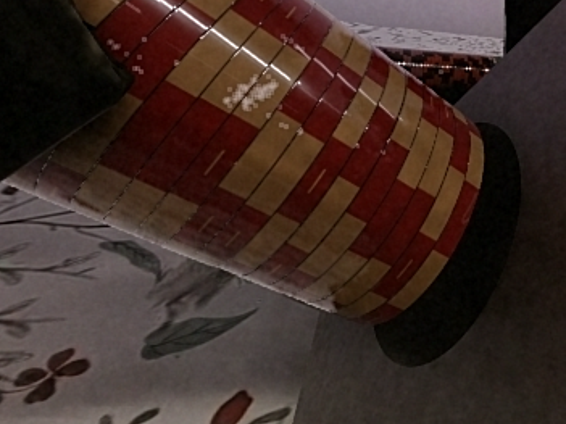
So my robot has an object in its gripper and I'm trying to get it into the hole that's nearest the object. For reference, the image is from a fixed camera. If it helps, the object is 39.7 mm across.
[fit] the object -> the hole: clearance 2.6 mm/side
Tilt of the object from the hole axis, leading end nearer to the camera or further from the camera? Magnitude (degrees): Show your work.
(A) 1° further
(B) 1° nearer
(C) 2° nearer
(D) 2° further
If it were straight, the object would be seen about 65° from end-on
It's seen about 63° from end-on
Its rear end leans 65 - 63 = 2° nearer to the camera, so its leading end points further from the camera
Answer: D

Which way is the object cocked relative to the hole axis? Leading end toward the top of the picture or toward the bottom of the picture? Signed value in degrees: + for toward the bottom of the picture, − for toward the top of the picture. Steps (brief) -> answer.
Leading end at (407, 206)
50 mm back along its center line: (117, 38)
If it were straight, that would be at (99, 65)
The difference has a component of 32.6 px toward the top of the picture
At about 8.05 px/mm, that's 32.6 / 8.05 = 4.0 mm
Its rear end leans asin(4.0 / 50) = 5° that way, so its leading end points toward the bottom of the picture
Answer: +5
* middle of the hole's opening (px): (436, 226)
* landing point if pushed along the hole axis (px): (439, 221)
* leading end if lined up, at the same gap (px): (404, 211)
